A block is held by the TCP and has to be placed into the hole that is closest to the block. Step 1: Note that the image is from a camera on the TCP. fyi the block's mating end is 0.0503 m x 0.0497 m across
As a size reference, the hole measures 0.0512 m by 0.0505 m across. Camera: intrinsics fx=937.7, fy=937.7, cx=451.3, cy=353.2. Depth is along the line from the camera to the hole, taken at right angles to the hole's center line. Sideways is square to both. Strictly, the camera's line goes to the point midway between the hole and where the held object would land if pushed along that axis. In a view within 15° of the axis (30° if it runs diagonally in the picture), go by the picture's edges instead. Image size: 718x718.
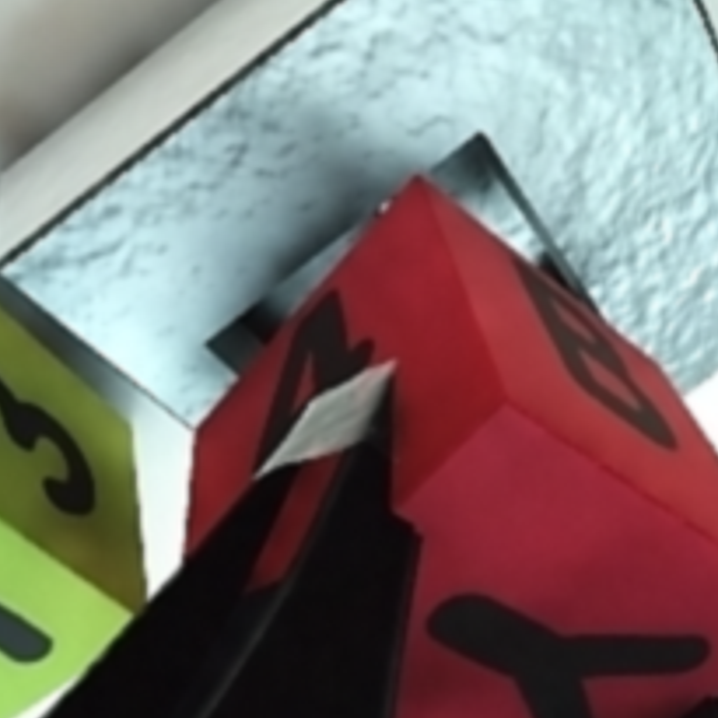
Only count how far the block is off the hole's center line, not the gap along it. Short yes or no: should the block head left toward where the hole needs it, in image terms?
No

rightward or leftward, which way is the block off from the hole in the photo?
leftward

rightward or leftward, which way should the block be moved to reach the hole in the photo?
rightward

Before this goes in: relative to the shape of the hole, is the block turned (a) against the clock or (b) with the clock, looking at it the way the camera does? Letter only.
a

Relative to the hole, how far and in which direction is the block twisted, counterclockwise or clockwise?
It's twisted 15° counterclockwise.

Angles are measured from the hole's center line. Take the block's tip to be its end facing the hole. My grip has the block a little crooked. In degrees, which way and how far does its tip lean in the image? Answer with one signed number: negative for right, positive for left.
-7°

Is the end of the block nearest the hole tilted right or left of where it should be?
right

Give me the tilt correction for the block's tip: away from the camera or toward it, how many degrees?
Toward the camera, 6°

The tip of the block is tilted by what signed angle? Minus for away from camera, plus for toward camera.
-6°
